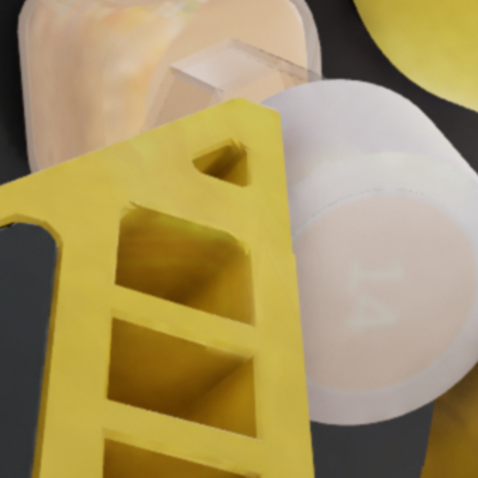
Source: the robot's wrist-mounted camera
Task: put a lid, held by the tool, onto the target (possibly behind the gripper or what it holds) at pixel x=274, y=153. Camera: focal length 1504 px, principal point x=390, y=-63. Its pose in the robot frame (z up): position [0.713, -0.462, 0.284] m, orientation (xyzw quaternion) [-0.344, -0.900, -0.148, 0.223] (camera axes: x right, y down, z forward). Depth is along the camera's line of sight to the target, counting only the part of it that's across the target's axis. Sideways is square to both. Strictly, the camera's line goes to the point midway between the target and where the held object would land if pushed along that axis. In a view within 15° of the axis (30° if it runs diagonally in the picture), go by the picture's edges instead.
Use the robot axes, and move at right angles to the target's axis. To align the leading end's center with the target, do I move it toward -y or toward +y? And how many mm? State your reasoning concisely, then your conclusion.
Move toward the bottom of the picture ≈ -2.6 mm, along [0.96, 0.29, 0.00]
Move further from the camera ≈ 6.9 mm, along [-0.29, 0.96, 0.00]
y: -2.6 × 0.29 + 6.9 × 0.96 = 5.9 mm
Answer: +y, 5.9 mm
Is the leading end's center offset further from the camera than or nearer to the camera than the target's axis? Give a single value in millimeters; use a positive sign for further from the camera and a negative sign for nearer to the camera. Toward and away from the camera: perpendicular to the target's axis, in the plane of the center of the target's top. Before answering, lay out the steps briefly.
Leading end at x=323, y=207, target at x=274, y=153
Gap along the axis ≈ 26.5 mm
Pushed straight on, it lands at x=219, y=148
Its miss has a component of 50.5 px nearer to the camera
Scale that way ≈ 7.35 px/mm
Offset = 50.5 / 7.35 = 6.9 mm
Answer: -6.9
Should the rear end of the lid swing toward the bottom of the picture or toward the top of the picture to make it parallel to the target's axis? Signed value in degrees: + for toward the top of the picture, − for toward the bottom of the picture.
14
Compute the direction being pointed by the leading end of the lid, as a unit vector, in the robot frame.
[-0.26, 0.03, -0.97]
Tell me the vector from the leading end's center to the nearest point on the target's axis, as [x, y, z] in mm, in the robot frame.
[-4.5, 5.8, 0.0]
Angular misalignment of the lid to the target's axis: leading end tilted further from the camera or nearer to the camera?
Further
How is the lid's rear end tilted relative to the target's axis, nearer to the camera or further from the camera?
Nearer
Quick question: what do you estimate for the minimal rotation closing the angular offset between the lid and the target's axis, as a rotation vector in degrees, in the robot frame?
[-2, -15, 0]
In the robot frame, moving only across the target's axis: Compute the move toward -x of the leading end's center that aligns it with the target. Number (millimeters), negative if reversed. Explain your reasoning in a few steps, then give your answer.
Move toward the bottom of the picture ≈ -2.6 mm, along [0.96, 0.29, 0.00]
Move further from the camera ≈ 6.9 mm, along [-0.29, 0.96, 0.00]
x: -2.6 × 0.96 + 6.9 × -0.29 = -4.5 mm
Answer: 4.5
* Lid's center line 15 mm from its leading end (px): x=364, y=276
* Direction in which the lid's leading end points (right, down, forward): [-0.30, -0.26, 0.92]
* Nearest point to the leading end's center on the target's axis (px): x=384, y=212
